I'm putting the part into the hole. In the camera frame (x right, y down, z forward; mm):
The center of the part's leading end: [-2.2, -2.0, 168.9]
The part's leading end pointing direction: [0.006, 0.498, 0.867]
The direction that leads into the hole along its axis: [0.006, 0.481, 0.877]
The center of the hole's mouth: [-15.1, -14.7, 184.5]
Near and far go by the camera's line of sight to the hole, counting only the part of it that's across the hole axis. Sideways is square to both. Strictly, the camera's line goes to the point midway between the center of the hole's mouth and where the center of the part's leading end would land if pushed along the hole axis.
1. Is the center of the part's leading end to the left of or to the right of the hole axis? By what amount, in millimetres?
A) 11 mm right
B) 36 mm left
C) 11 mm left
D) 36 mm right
A
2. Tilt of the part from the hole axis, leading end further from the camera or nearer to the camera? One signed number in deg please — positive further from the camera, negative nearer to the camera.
-1
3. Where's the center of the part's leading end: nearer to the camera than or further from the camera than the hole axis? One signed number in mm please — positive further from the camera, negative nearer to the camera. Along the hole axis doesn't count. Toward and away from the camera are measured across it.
-20
